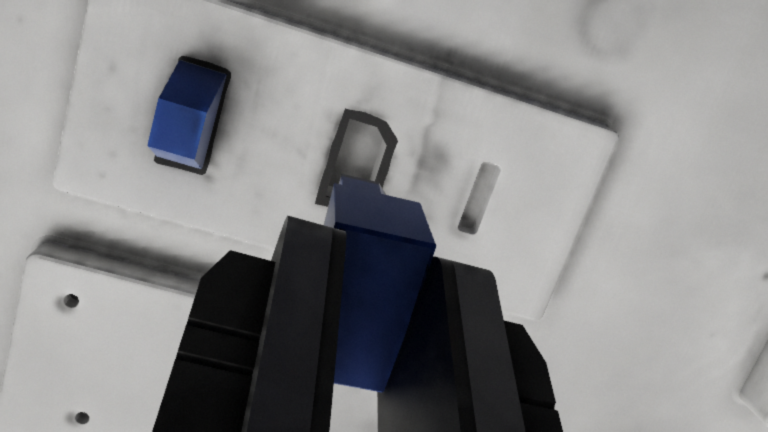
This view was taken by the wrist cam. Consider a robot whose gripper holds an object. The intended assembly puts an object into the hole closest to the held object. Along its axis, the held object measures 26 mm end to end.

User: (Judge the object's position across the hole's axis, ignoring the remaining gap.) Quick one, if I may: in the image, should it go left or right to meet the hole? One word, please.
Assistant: right

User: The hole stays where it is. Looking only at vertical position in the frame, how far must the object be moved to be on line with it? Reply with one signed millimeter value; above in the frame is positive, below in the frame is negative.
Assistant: -1.7 mm

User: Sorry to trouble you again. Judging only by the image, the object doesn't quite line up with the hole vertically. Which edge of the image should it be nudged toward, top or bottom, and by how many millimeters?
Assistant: Bottom, 1.7 mm

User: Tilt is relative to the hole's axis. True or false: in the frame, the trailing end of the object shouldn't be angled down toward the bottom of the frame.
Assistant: True

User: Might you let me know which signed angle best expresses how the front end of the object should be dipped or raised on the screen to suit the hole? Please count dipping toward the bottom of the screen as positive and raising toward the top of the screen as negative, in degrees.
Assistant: +2.3°

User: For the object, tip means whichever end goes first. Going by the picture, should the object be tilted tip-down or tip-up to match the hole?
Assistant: tip-down
